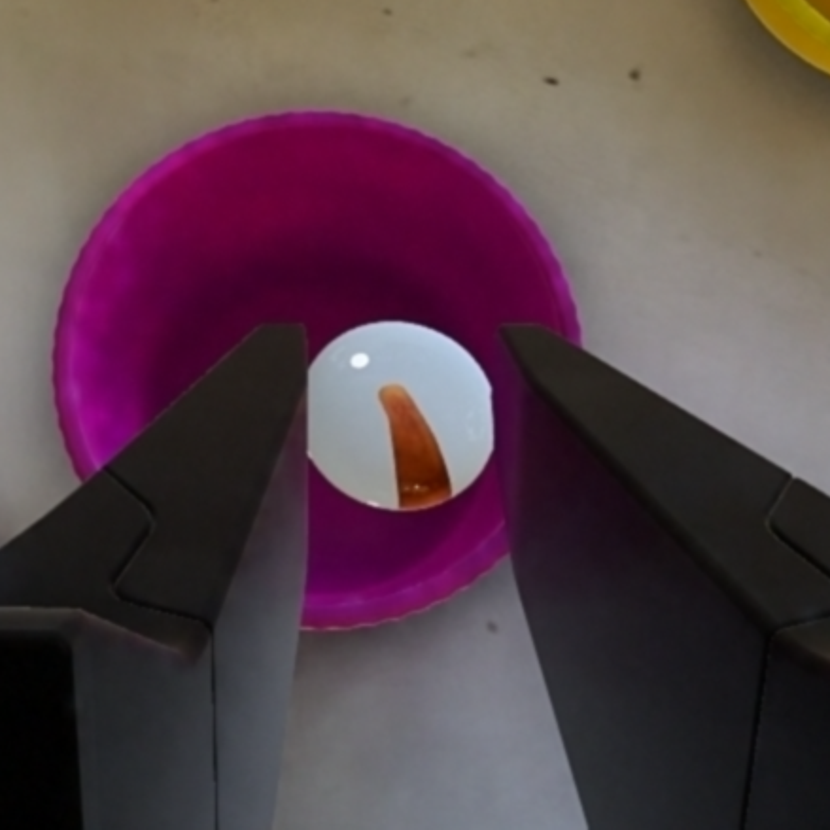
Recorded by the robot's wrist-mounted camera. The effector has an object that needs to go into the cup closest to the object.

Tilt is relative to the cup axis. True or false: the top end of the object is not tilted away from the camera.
False
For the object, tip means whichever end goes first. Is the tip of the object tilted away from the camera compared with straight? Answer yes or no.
no
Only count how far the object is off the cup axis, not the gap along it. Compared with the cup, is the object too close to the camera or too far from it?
Too close
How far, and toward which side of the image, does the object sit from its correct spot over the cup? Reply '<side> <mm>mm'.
right 8.8mm
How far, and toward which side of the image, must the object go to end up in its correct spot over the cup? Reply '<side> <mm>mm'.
left 8.8mm
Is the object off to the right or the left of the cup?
It's off to the right.
